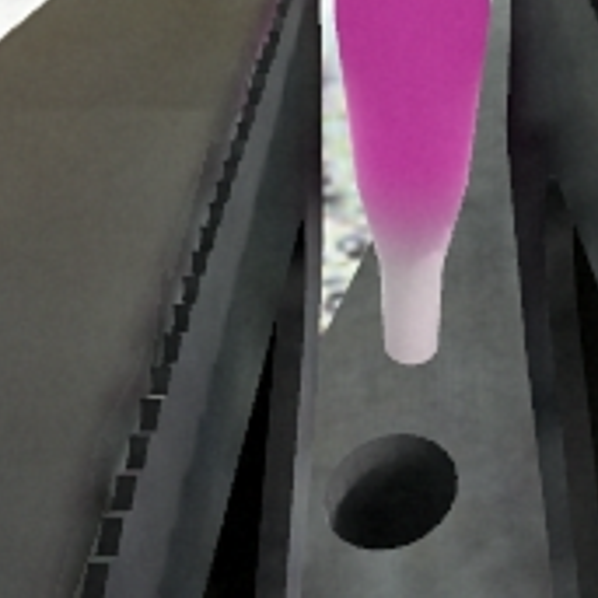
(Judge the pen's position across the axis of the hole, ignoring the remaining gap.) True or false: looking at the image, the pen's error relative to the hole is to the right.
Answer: True
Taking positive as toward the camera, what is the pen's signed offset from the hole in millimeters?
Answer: -6 mm
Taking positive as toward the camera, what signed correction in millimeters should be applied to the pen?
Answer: +6 mm
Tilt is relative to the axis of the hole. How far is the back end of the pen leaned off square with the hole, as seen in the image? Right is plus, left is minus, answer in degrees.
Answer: 11°
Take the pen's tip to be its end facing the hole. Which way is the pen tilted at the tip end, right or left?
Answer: Left
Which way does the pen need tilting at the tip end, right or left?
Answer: Right
